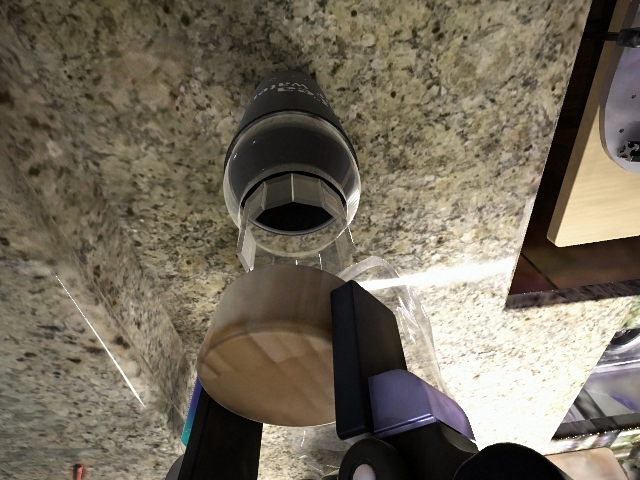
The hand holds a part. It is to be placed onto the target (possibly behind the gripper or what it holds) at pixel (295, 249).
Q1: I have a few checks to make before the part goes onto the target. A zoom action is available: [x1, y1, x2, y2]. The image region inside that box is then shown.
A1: [130, 90, 450, 410]
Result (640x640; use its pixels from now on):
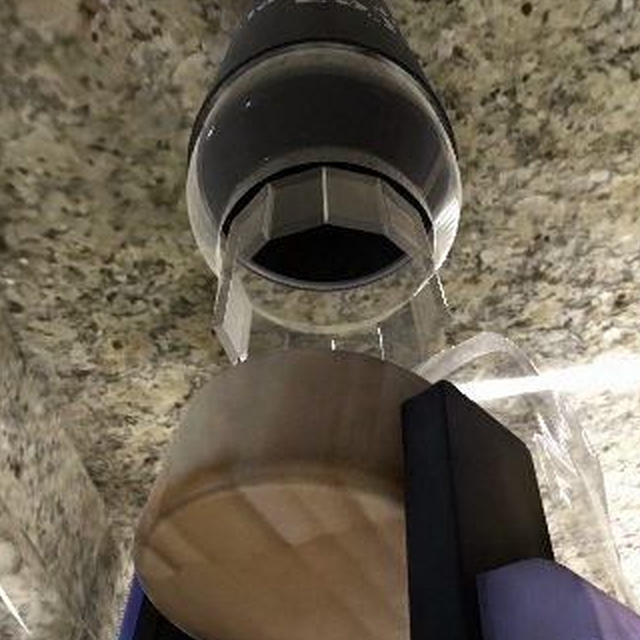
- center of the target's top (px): [331, 319]
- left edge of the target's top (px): [213, 324]
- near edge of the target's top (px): [328, 213]
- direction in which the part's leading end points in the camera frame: [0.06, -0.58, 0.81]
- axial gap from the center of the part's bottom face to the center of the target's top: 23.1 mm
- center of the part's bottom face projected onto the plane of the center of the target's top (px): [326, 371]
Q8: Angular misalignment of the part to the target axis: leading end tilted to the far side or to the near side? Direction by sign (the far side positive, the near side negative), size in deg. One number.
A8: -2
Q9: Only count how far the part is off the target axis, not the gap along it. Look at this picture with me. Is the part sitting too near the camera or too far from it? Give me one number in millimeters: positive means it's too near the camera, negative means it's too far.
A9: -12.1 mm
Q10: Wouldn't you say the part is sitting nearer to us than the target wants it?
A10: No
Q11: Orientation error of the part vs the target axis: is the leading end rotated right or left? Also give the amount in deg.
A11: 8° right
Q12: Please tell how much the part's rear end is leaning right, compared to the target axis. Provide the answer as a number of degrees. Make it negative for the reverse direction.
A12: -8
